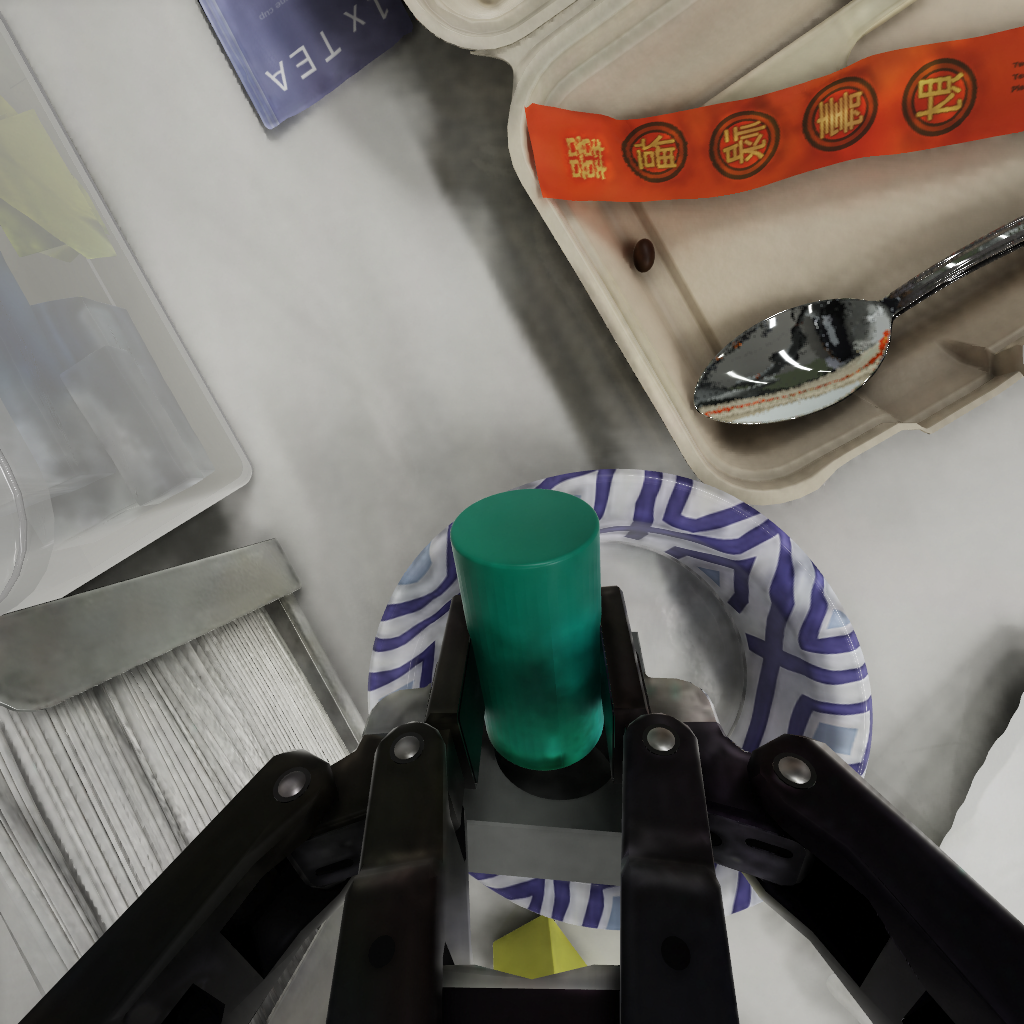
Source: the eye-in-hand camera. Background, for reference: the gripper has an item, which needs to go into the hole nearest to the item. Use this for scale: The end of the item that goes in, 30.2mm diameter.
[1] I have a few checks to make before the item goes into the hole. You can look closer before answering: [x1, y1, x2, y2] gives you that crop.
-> [230, 280, 790, 840]
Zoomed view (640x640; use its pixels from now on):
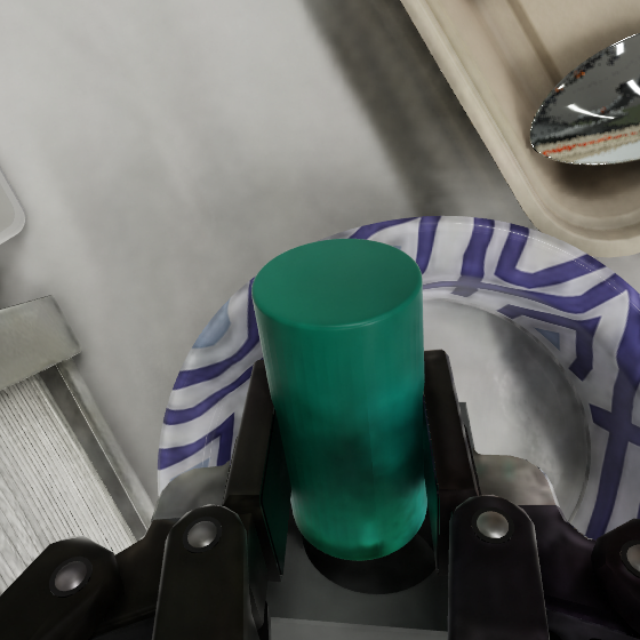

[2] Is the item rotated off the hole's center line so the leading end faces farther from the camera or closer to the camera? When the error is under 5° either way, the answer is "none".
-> farther

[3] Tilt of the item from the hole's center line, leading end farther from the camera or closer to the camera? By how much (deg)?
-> farther, 6°

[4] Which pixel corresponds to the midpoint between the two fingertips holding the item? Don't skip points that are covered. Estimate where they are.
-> [352, 387]

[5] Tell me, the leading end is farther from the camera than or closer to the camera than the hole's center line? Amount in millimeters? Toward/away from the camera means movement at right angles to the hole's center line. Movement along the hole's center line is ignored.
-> closer, 1 mm

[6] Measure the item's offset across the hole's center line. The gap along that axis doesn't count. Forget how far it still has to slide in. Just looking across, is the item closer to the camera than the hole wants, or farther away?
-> closer

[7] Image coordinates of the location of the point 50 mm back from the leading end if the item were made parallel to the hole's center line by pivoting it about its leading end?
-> [361, 303]

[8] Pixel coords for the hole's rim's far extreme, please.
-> [373, 478]

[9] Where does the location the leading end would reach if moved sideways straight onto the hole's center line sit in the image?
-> [373, 499]

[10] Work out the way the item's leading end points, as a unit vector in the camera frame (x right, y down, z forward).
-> [0.09, 0.86, 0.50]

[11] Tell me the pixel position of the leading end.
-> [359, 500]

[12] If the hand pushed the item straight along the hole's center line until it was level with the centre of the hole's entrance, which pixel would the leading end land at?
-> [358, 532]

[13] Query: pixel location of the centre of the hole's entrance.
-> [372, 530]
